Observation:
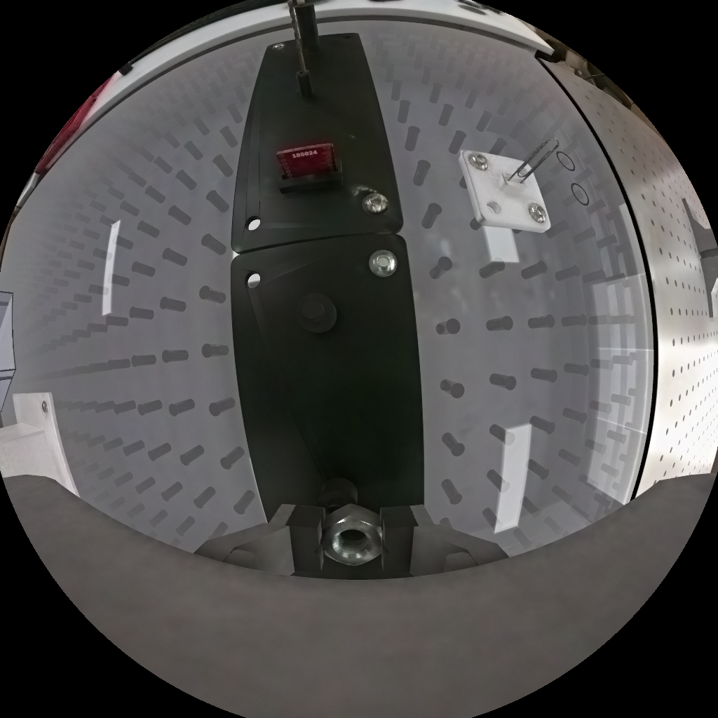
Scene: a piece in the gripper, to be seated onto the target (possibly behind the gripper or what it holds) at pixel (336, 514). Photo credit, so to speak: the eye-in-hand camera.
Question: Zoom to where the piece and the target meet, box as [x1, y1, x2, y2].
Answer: [290, 480, 390, 580]
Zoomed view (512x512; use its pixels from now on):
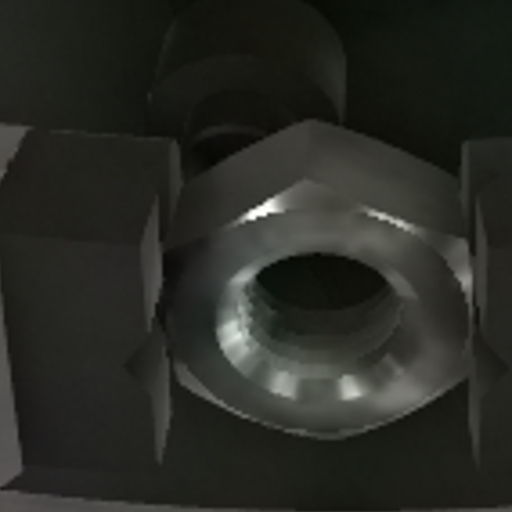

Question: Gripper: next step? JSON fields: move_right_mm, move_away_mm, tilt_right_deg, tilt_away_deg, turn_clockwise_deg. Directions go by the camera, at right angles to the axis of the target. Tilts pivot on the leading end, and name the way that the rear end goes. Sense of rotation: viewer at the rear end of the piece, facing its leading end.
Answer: {"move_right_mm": -6.3, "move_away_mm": -3.6, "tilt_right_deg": 0, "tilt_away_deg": 8, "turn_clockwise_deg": 0}

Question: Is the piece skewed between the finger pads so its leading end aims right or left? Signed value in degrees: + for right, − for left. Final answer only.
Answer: 0.0

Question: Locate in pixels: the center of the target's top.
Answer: (236, 175)

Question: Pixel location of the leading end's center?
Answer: (322, 245)

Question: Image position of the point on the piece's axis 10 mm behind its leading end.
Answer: (319, 324)

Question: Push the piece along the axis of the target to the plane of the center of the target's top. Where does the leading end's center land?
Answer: (323, 222)

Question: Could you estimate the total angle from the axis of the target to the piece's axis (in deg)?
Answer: 8.1 degrees
